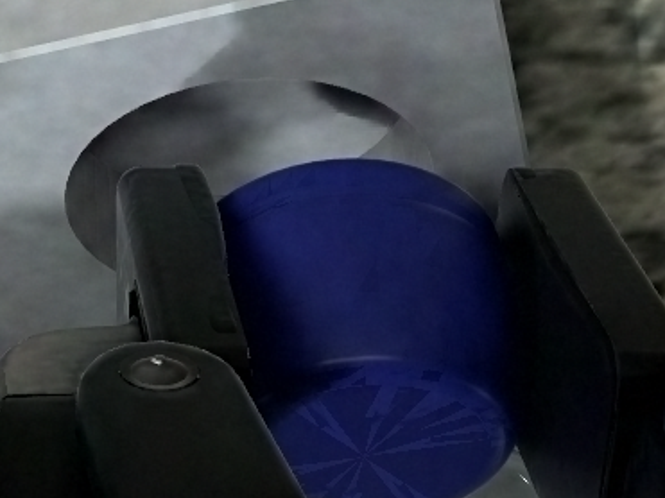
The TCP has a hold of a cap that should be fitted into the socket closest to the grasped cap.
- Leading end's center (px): (334, 254)
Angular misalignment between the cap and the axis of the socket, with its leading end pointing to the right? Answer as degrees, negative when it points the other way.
0
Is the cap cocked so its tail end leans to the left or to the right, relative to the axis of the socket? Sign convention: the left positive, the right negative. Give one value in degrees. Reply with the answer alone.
0
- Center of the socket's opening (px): (248, 196)
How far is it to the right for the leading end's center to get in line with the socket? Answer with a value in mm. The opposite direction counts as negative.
-8
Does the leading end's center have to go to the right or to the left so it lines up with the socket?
Left
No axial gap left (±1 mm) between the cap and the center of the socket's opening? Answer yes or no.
No
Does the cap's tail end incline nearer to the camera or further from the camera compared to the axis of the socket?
Nearer
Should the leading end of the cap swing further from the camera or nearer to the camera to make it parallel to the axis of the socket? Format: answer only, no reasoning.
Nearer
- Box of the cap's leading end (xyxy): [175, 149, 495, 347]
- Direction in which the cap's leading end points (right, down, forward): [-0.01, -0.72, 0.69]
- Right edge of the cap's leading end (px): (495, 237)
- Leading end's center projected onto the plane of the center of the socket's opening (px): (324, 183)
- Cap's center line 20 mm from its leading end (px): (359, 434)
